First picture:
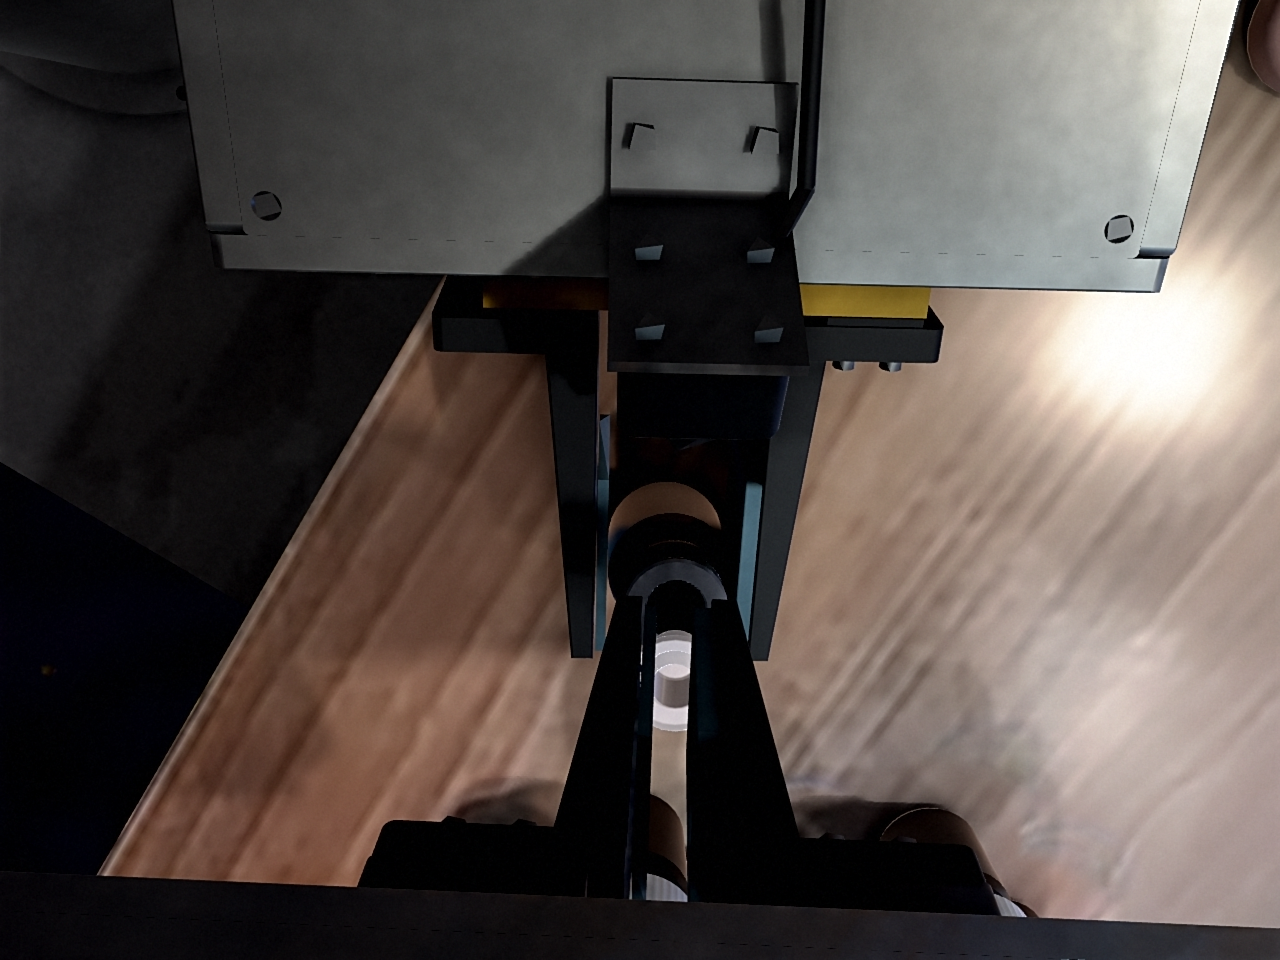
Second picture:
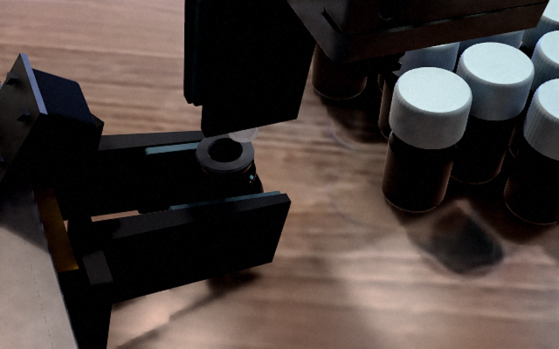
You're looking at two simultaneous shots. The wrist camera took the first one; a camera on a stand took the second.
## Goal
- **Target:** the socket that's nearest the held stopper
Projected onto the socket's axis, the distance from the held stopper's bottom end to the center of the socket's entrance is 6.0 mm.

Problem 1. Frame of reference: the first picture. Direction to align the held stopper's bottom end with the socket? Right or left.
right

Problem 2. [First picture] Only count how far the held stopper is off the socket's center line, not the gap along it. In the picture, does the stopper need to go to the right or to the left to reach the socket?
It needs to go to the right.

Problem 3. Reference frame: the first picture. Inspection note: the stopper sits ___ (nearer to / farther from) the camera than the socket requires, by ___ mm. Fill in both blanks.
Farther from, 6.2 mm

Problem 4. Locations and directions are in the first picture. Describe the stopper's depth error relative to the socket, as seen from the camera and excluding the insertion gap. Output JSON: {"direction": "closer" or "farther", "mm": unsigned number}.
{"direction": "farther", "mm": 6.2}

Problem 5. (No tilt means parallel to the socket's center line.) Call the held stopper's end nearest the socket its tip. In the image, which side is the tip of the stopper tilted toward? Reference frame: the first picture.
Right

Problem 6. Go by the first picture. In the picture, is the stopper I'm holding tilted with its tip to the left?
No
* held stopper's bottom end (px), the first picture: (675, 655)
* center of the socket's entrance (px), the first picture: (676, 609)
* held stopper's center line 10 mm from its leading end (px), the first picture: (675, 680)
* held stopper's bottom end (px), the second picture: (242, 131)
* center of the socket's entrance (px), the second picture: (225, 150)
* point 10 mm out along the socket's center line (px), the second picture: (223, 127)
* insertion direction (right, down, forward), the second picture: [-0.01, 0.69, 0.72]
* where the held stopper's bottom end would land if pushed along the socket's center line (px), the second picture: (243, 145)
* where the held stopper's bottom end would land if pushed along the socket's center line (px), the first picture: (673, 642)
